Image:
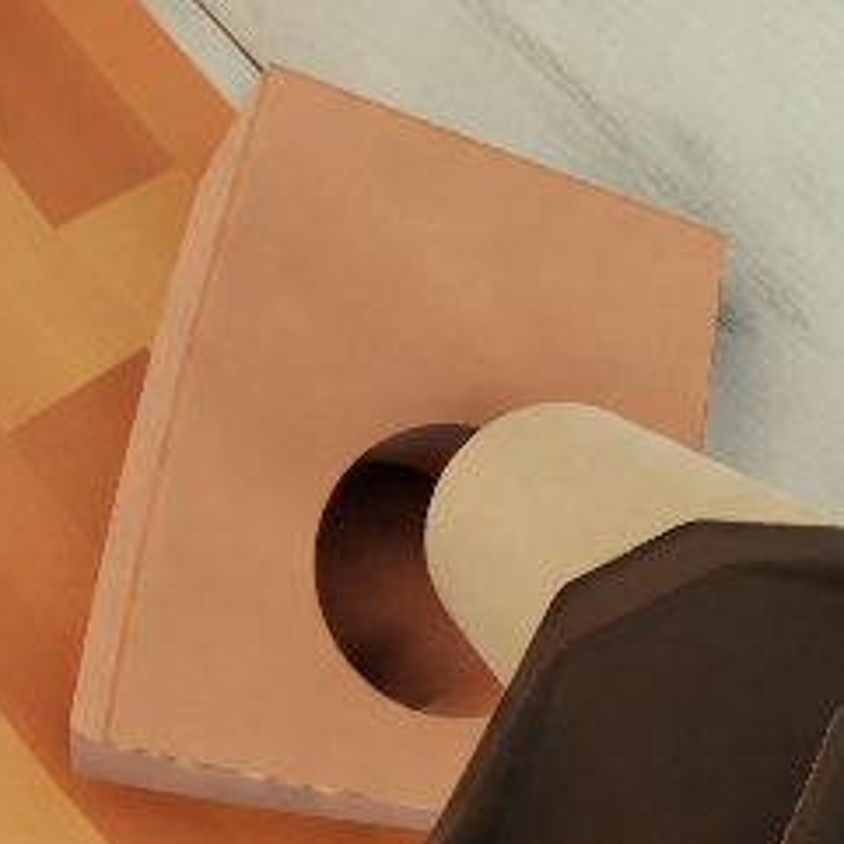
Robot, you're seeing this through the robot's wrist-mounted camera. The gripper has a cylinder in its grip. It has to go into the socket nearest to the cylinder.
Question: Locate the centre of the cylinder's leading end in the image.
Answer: (555, 533)
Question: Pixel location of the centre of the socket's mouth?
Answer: (458, 570)
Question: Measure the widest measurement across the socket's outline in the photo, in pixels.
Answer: 298 px
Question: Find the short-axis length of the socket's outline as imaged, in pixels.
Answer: 273 px
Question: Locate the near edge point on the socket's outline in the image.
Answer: (318, 601)
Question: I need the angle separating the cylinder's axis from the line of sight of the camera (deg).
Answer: 23°
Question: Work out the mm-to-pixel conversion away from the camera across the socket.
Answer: 8.3
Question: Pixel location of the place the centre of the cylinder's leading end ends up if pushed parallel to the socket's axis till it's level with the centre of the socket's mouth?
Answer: (519, 542)
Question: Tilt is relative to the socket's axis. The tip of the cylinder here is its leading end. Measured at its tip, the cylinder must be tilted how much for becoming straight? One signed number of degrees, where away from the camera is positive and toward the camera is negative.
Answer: -12°
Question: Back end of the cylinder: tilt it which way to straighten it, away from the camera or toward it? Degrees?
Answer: Away from the camera, 12°
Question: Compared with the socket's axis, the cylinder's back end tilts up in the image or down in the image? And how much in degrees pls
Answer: Down, 18°
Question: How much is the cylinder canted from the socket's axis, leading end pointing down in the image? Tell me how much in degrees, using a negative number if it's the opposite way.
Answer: -18
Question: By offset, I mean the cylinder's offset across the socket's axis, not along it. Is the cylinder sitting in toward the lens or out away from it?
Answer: out
